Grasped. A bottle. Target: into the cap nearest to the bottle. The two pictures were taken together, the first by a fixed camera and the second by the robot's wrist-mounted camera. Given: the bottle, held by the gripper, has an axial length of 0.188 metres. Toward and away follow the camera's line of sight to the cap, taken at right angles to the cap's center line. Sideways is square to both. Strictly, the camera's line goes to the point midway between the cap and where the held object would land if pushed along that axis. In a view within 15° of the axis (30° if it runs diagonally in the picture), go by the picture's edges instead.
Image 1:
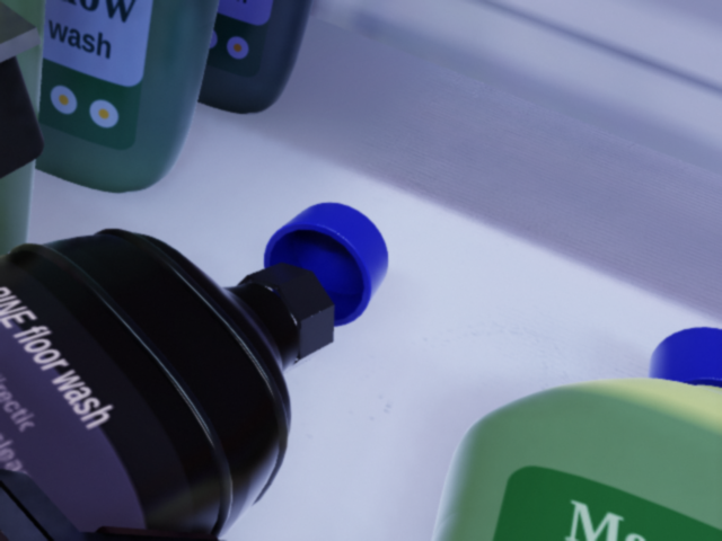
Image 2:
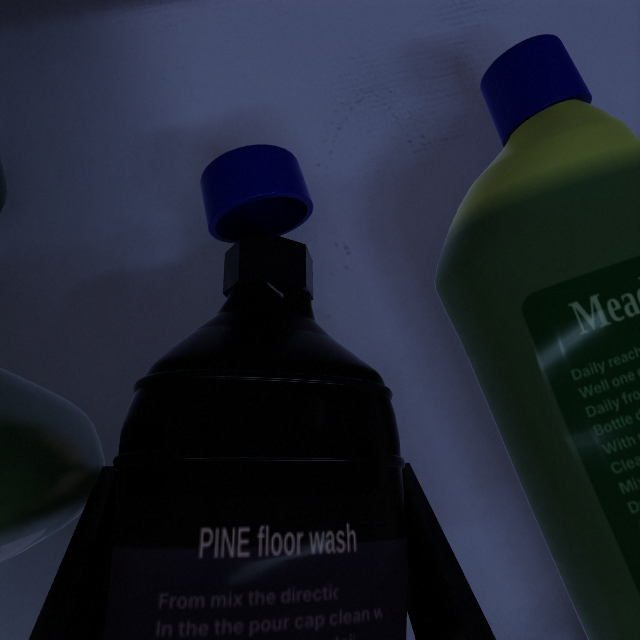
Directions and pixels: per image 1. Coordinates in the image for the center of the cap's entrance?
(315, 276)

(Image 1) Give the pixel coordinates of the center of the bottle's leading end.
(296, 310)

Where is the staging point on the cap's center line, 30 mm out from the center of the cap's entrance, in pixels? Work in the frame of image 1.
(261, 335)

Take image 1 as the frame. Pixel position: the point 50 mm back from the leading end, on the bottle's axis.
(148, 378)

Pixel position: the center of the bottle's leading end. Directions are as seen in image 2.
(269, 256)

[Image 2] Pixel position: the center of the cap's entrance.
(261, 220)

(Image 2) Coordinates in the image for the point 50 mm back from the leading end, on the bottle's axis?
(265, 417)

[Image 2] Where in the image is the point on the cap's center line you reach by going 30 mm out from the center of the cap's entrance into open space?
(286, 313)

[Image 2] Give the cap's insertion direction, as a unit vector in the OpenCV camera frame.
[-0.26, -0.94, 0.20]

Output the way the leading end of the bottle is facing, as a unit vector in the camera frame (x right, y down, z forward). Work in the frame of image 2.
[-0.01, -0.94, 0.35]

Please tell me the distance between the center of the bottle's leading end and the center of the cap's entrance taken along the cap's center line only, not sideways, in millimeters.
10 mm

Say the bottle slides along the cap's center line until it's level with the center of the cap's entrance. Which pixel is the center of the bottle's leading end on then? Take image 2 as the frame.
(262, 228)

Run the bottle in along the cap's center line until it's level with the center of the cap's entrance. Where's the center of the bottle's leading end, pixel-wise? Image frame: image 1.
(312, 293)

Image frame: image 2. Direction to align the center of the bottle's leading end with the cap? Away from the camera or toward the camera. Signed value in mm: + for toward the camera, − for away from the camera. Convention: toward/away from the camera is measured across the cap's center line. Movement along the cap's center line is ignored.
6

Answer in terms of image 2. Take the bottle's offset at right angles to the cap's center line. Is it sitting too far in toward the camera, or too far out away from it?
Too far out away from it

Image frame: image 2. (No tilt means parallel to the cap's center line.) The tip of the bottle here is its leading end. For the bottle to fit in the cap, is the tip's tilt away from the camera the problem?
Yes

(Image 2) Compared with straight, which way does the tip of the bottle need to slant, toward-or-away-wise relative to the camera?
Toward the camera

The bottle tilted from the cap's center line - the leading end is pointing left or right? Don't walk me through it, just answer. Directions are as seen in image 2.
Right

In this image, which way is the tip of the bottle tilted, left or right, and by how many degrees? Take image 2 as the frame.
Right, 14.5 degrees
